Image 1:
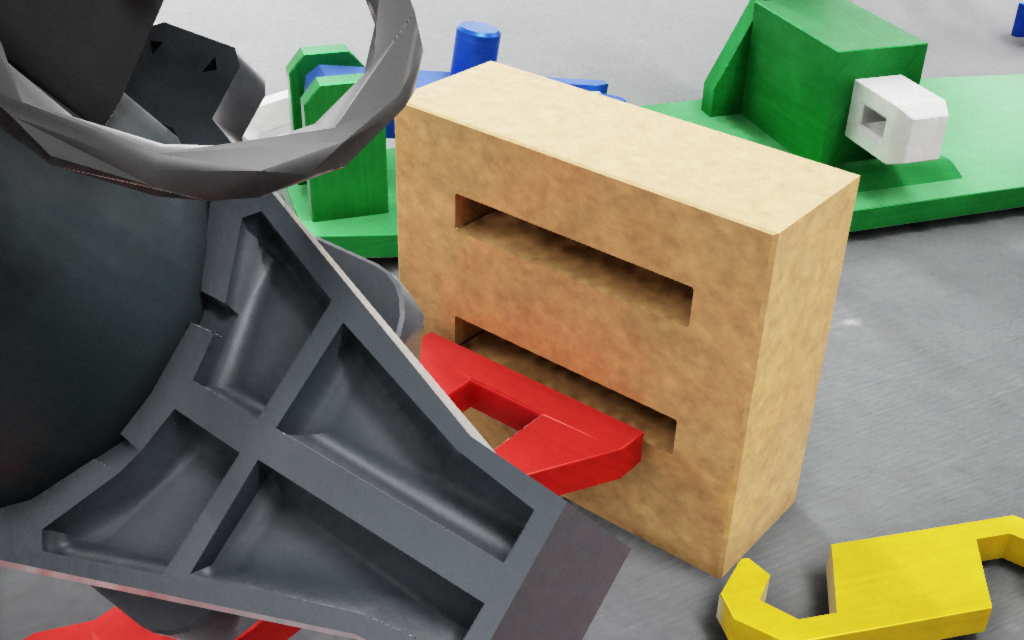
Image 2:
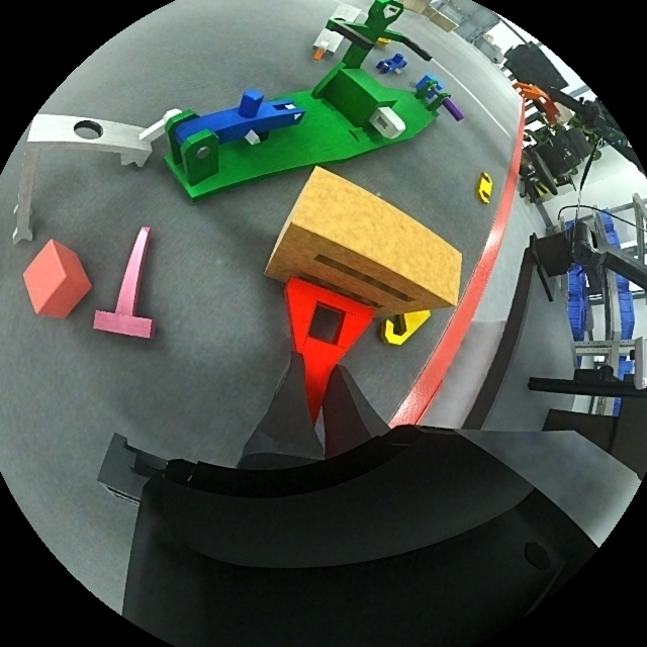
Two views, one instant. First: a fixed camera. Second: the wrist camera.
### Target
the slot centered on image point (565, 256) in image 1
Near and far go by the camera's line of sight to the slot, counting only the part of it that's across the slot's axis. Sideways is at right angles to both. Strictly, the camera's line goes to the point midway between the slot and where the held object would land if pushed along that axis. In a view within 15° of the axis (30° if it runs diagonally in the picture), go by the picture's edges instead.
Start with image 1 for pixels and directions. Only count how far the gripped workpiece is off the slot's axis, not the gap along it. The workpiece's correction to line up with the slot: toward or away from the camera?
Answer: Toward
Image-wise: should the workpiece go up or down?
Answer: Up
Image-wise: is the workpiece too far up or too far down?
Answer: Too far down
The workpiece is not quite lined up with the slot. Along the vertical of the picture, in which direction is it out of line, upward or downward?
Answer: Downward
